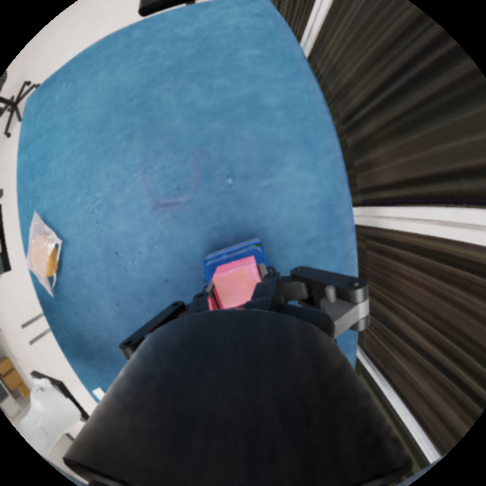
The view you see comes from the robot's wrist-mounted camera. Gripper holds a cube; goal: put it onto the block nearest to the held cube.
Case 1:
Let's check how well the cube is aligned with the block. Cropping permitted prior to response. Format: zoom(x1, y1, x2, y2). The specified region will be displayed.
zoom(170, 180, 310, 320)
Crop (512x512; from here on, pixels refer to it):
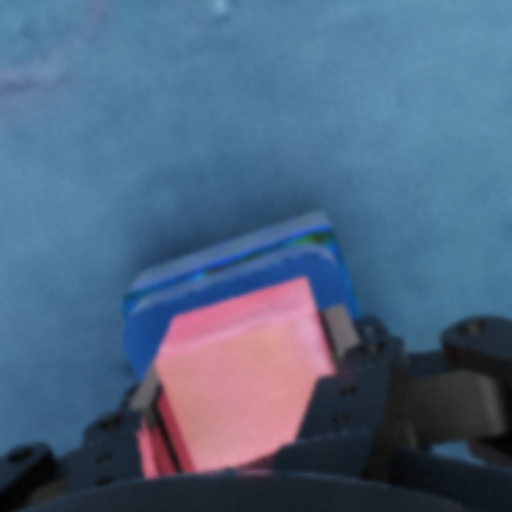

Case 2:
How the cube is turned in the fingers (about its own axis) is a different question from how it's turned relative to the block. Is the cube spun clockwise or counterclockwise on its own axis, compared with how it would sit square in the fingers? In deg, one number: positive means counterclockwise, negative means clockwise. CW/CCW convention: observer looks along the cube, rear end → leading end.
0

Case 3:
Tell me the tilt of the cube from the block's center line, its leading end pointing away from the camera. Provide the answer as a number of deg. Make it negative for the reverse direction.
0

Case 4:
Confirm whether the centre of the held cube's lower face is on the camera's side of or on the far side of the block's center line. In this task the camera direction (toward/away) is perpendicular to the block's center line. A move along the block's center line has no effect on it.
Camera's side

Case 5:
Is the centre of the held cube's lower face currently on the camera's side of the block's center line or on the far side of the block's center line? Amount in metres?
Camera's side, 0.009 m

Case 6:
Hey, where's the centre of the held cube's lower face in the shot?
(259, 359)

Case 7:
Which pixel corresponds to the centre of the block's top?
(259, 388)

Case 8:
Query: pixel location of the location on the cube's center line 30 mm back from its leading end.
(259, 403)

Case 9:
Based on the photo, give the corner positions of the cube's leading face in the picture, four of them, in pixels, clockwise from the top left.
(172, 316), (305, 275), (344, 400), (216, 437)

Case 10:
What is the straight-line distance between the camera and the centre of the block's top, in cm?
19.7 cm

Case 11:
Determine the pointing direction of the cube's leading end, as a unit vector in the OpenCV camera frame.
[0.00, -0.15, 0.99]

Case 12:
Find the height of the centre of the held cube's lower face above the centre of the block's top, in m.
0.002 m

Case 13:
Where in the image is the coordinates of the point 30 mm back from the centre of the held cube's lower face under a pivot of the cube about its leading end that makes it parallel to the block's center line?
(257, 403)

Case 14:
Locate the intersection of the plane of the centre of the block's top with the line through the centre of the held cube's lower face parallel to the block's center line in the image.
(260, 356)
